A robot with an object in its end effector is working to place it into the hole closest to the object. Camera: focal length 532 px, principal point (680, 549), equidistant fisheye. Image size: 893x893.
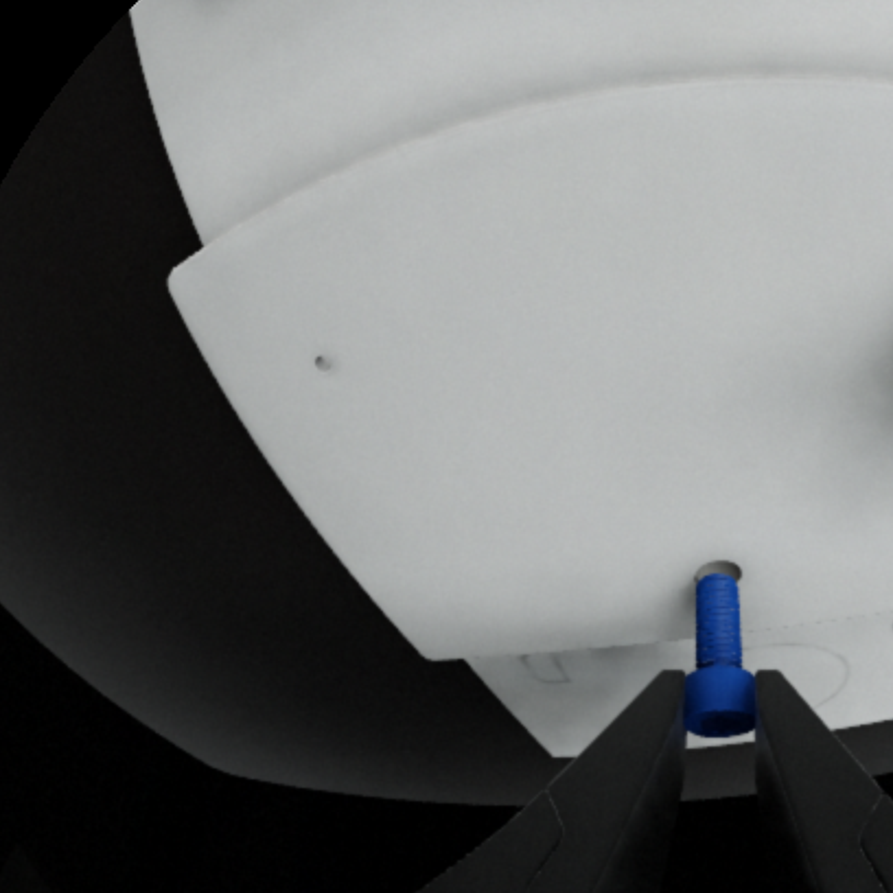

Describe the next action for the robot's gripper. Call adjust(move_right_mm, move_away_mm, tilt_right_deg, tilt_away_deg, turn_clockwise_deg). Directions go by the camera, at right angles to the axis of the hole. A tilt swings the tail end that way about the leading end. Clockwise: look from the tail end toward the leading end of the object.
adjust(0.5, 0.0, 5, 0, 0)
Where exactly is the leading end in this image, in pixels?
(717, 586)
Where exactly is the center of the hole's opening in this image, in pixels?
(718, 576)
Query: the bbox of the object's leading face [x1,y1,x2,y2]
[695, 573, 738, 599]
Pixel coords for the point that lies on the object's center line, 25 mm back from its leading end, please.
(720, 707)
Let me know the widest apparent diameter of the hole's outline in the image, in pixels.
46 px
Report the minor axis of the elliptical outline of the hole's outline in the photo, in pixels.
28 px
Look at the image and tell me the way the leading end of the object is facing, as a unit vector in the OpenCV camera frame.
[0.02, -0.76, 0.65]
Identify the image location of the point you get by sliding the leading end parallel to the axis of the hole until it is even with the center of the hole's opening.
(715, 576)
